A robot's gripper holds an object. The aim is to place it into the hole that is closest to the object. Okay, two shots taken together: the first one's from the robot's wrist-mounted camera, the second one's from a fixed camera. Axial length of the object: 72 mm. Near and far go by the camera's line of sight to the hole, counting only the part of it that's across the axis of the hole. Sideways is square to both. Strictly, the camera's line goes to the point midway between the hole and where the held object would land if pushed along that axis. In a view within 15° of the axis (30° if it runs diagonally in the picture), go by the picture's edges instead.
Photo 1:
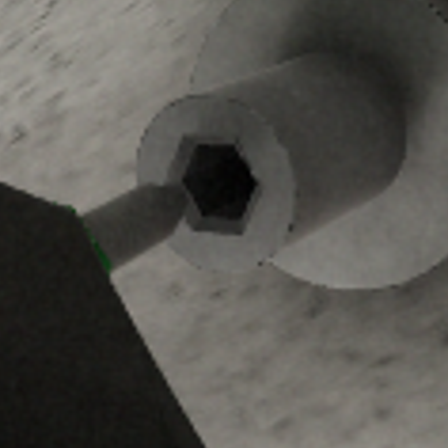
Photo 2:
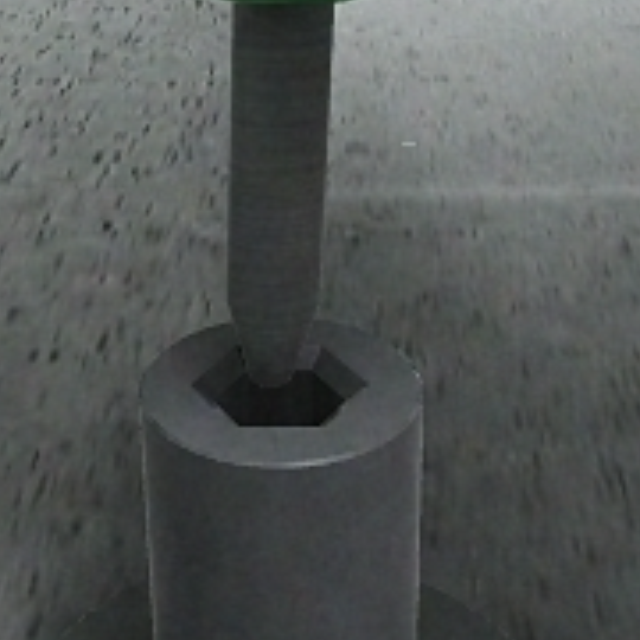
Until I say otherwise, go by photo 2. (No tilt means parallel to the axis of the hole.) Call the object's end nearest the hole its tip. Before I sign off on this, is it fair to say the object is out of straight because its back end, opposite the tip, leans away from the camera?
Yes

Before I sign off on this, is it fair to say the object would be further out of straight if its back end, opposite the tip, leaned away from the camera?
Yes

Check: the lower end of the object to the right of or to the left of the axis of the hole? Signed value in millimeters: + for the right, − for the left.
-0.6

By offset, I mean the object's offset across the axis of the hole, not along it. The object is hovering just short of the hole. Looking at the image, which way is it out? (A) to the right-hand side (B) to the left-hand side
B

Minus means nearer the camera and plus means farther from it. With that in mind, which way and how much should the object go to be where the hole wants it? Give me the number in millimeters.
+3.6 mm

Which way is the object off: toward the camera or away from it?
Toward the camera, 3.6 mm.
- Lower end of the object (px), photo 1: (177, 198)
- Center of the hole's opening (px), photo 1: (213, 184)
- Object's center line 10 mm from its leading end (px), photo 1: (139, 219)
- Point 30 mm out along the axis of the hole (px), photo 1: (71, 249)
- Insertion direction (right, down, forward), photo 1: [0.57, -0.13, 0.81]
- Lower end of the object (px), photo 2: (270, 380)
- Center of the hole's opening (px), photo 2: (278, 384)
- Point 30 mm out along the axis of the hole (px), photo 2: (271, 26)
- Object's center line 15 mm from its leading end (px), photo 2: (276, 198)
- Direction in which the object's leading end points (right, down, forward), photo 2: [0.05, 0.90, 0.42]
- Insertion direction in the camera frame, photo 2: [0.10, 0.87, 0.48]
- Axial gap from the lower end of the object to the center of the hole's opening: 2.7 mm
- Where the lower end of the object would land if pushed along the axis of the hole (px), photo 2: (270, 409)
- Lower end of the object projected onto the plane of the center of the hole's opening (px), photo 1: (188, 193)
